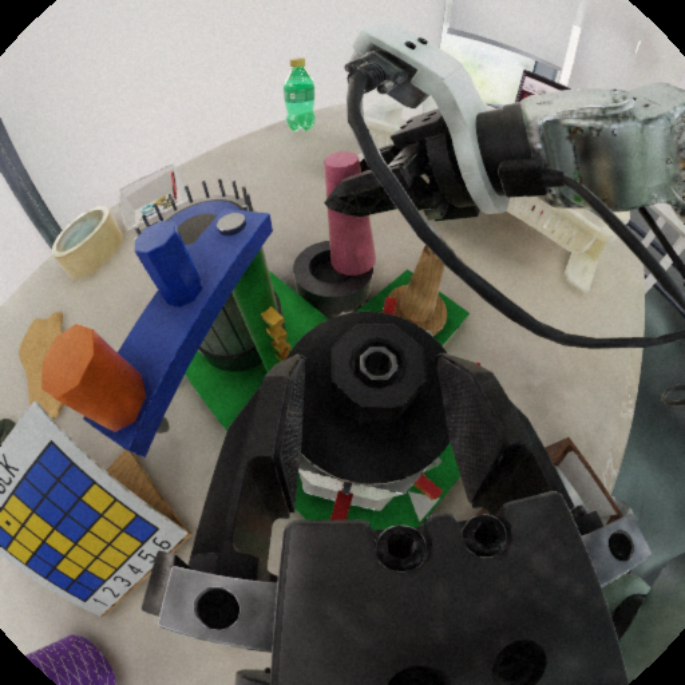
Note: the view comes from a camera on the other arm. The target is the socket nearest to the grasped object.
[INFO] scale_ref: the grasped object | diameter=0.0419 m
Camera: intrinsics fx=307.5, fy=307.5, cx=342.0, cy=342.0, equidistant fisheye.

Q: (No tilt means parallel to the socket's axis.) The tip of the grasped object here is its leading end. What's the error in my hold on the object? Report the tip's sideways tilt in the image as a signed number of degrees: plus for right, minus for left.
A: 7°

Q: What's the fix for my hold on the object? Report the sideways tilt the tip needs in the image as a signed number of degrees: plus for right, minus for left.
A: -7°

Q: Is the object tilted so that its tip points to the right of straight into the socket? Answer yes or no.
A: yes

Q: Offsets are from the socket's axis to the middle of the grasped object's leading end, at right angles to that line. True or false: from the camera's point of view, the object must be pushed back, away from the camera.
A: False

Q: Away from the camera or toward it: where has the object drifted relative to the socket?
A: Away from it

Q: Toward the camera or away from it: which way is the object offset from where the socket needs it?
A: Away

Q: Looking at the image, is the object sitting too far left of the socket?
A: No

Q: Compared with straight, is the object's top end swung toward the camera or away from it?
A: The top end is swung toward the camera.

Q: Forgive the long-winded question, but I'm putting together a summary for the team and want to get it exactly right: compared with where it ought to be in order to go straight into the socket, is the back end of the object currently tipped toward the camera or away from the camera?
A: Toward
